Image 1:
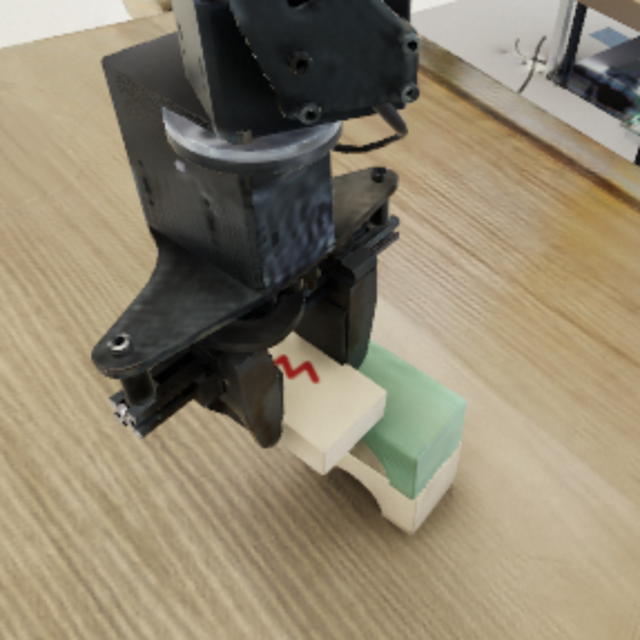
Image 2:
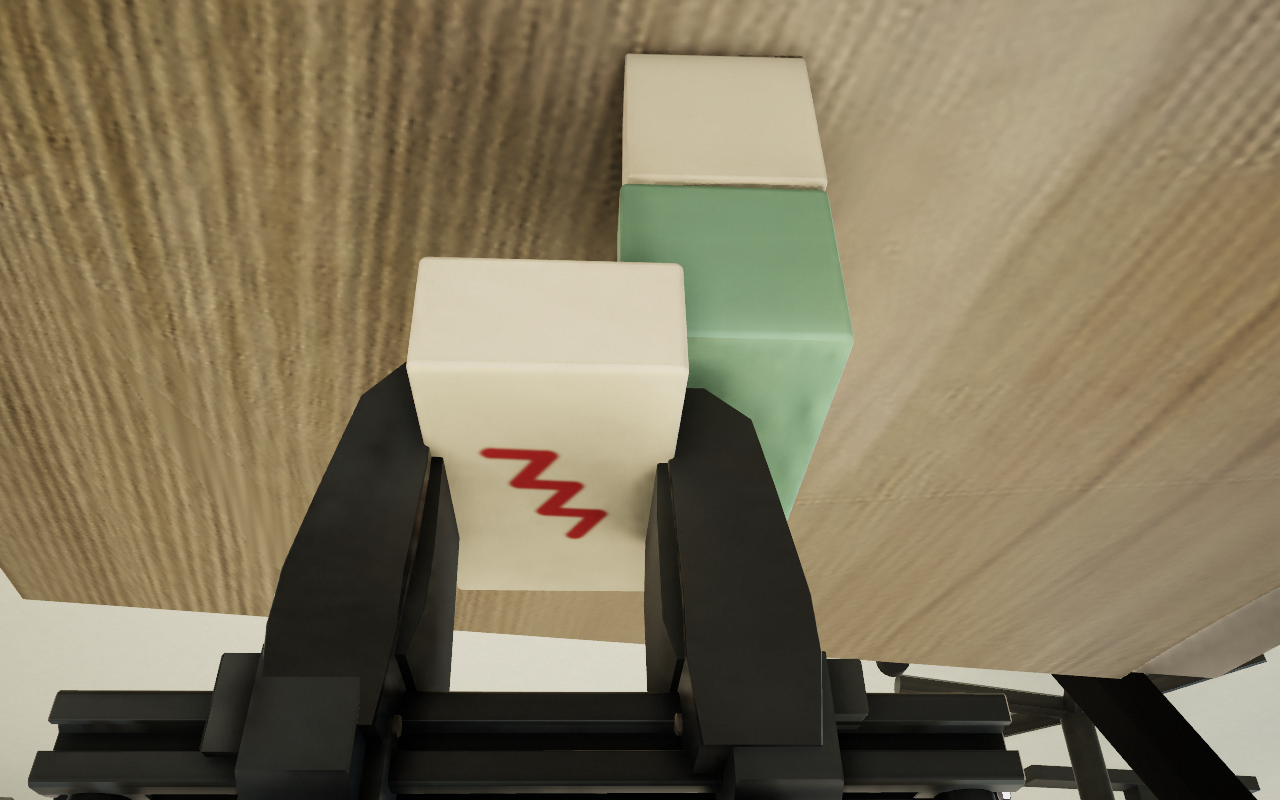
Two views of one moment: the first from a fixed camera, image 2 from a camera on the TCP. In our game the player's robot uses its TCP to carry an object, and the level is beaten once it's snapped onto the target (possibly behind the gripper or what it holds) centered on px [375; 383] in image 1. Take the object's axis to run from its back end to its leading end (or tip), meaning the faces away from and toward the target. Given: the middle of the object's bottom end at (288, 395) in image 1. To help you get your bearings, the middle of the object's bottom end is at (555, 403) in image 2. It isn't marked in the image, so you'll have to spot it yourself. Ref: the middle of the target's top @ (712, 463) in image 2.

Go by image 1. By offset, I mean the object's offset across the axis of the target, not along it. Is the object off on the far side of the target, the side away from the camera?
No
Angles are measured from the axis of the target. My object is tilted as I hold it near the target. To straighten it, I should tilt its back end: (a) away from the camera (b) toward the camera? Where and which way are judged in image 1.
a
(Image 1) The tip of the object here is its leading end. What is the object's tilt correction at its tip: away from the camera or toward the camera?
The tip needs 2° toward the camera.
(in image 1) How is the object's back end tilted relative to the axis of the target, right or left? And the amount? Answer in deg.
2° right
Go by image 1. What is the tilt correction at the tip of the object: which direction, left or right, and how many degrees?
Right, 2°
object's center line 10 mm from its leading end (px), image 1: (288, 378)
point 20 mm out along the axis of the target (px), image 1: (377, 348)
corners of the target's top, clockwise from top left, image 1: (280, 367), (340, 318), (469, 399), (416, 460)
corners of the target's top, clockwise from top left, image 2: (618, 334), (859, 340), (778, 554), (604, 553)
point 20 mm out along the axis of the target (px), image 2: (720, 584)
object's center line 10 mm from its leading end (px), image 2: (554, 468)
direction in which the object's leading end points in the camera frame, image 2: [-0.02, -0.84, 0.54]
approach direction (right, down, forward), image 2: [-0.02, -0.82, 0.58]
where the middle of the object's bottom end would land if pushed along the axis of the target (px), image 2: (556, 388)
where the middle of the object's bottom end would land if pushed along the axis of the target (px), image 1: (289, 399)
